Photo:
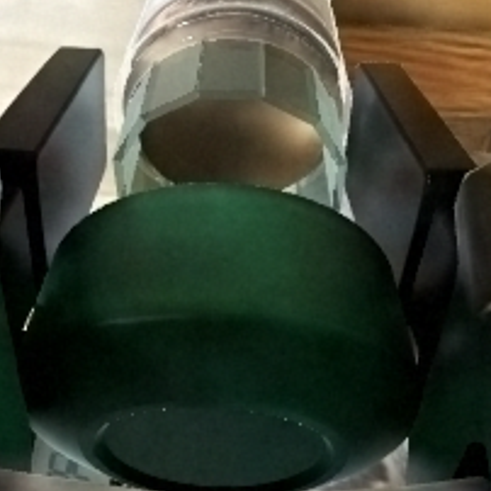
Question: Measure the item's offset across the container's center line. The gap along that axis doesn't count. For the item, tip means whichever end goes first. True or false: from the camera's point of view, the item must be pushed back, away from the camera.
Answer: True
